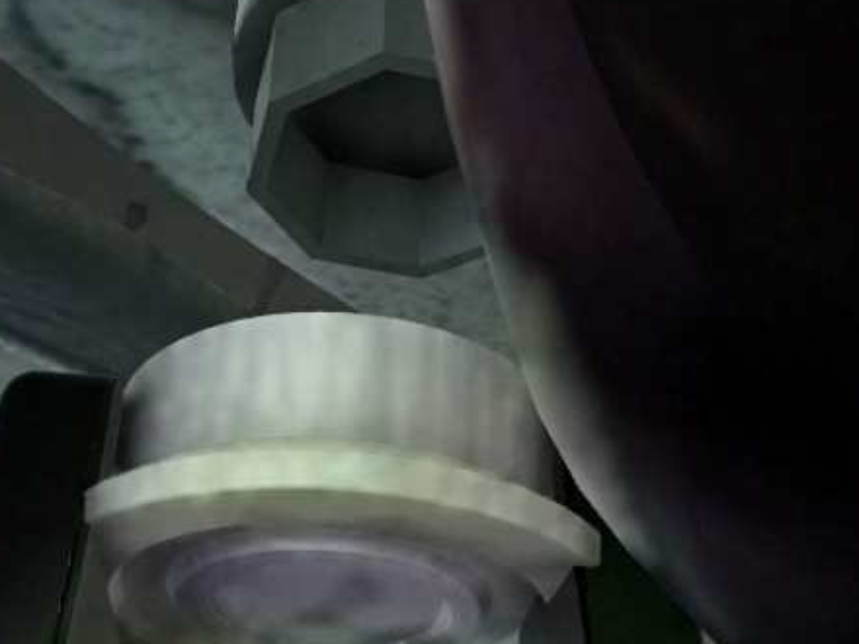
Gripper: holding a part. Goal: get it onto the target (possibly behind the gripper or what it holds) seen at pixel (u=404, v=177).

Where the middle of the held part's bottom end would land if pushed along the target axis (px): (349, 192)
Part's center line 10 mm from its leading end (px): (329, 572)
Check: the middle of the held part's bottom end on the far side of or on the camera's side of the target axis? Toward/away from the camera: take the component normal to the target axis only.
Far side
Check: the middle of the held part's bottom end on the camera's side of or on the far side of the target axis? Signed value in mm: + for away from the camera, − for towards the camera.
1.7
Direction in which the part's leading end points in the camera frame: [0.06, -0.86, 0.51]
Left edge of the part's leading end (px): (120, 423)
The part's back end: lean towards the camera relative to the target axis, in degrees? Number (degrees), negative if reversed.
-2
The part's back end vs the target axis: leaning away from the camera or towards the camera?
Away
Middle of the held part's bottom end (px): (337, 432)
